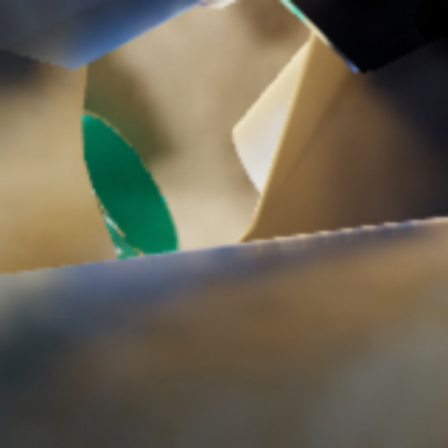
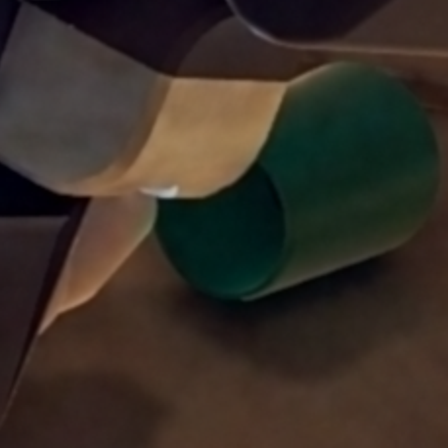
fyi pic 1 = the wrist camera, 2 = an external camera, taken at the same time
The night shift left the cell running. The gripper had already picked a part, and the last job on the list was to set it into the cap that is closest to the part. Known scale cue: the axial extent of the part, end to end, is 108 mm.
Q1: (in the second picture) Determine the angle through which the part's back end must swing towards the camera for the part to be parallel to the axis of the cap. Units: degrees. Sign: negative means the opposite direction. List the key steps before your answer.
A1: If it were straight, the part would be seen about 42° from end-on
It's seen about 42° from end-on
Its back end leans 42 - 42 = 0°
Final answer: 0
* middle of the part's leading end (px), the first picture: (260, 169)
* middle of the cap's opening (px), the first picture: (127, 189)
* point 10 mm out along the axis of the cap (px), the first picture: (223, 128)
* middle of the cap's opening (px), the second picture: (218, 217)
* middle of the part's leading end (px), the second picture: (120, 198)
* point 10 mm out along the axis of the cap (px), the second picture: (151, 245)
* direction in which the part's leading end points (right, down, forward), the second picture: [0.70, -0.32, 0.64]
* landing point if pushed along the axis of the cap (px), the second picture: (198, 167)
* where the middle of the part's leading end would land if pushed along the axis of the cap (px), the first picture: (148, 239)
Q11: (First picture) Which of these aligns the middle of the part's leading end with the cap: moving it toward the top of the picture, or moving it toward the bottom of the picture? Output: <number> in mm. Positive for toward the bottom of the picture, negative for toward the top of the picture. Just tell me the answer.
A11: -4.5
